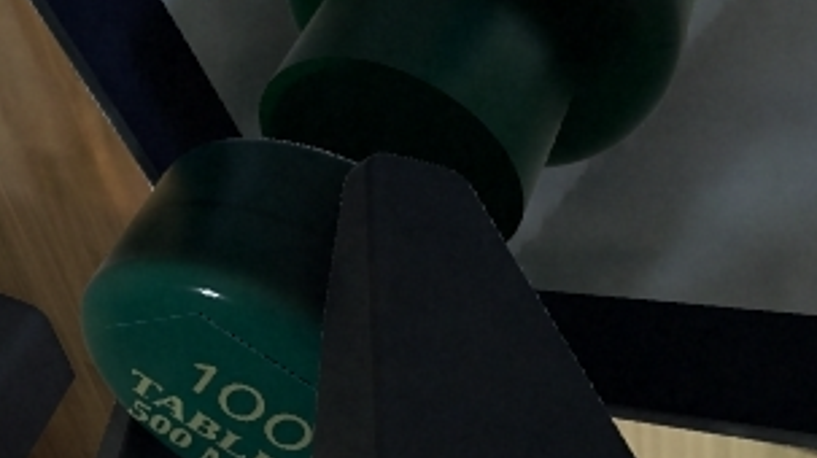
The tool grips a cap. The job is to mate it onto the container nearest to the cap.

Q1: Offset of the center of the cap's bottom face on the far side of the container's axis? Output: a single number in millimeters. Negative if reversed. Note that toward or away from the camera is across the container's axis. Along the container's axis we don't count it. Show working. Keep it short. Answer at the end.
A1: Leading end at [328, 270], container at [385, 164]
Gap along the axis ≈ 12.7 mm
Pushed straight on, it lands at [376, 181]
Its miss has a component of 19.4 px farther from the camera
Scale that way ≈ 5.3 px/mm
Offset = 19.4 / 5.3 = 3.7 mm
Final answer: 3.7

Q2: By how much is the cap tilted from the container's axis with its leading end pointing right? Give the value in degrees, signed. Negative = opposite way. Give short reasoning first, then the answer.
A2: Leading end at [328, 270]
10 mm back along its center line: [288, 350]
If it were straight, that would be at [286, 349]
The difference has a component of 2.1 px right
At about 10.3 px/mm, that's 2.1 / 10.3 = 0.2 mm
Its tail end leans asin(0.2 / 10) = 1° that way, so its leading end points left
Final answer: -1
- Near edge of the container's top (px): [429, 82]
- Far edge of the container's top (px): [348, 232]
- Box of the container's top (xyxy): [258, 57, 523, 261]
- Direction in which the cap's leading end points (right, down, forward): [0.42, -0.61, 0.67]
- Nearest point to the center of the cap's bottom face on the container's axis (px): [337, 254]
